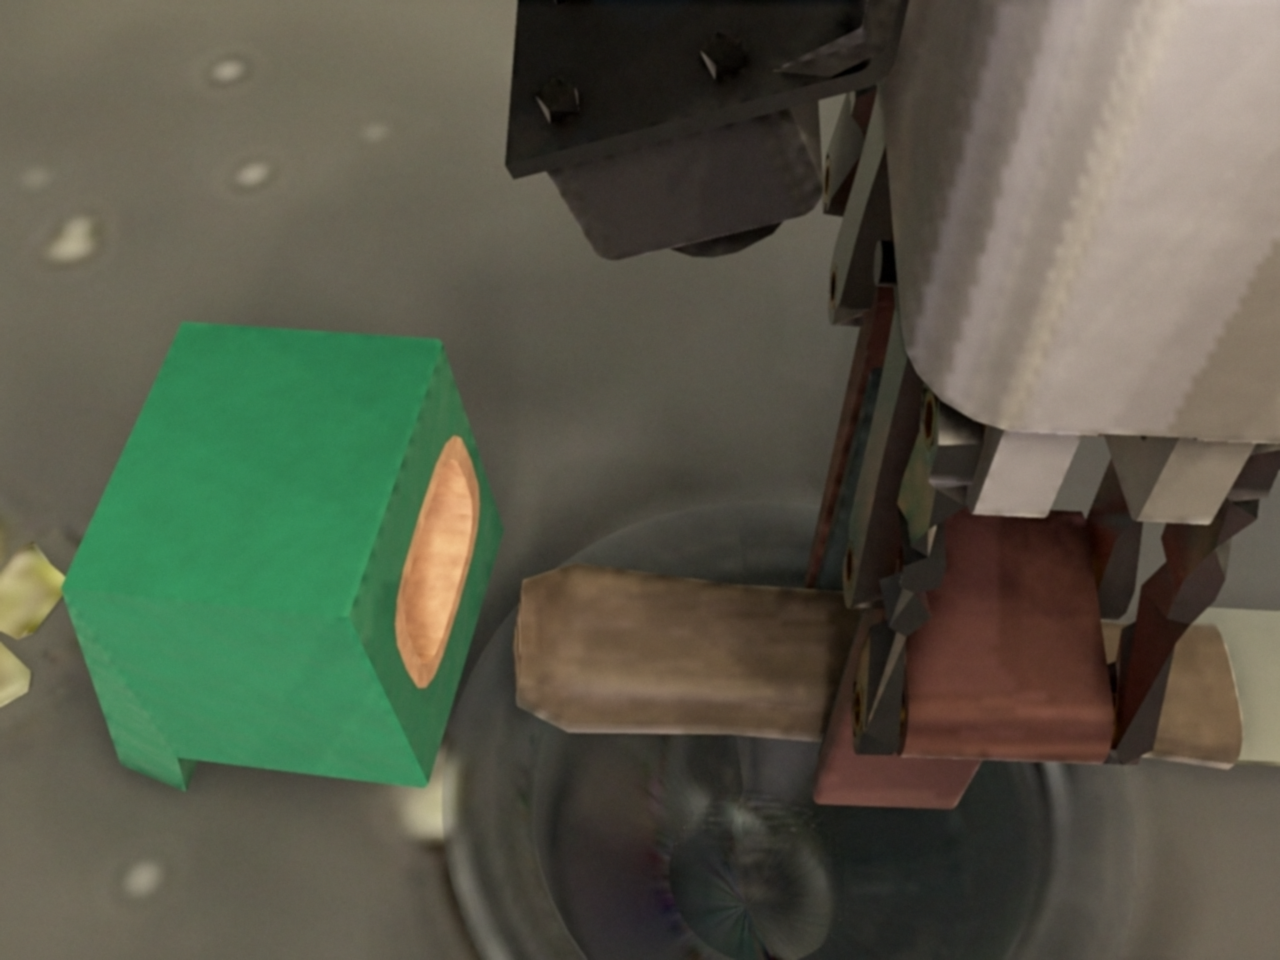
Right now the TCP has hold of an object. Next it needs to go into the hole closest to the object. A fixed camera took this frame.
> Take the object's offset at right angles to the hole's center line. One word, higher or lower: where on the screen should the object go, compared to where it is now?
higher
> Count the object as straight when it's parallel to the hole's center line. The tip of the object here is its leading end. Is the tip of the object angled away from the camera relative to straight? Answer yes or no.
no
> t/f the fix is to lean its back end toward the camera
true
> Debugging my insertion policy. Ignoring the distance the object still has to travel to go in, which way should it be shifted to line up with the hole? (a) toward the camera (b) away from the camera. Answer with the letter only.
a
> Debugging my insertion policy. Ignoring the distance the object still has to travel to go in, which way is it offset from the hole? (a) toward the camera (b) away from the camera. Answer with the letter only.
b
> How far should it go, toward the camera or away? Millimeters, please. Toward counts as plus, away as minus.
+13.4 mm
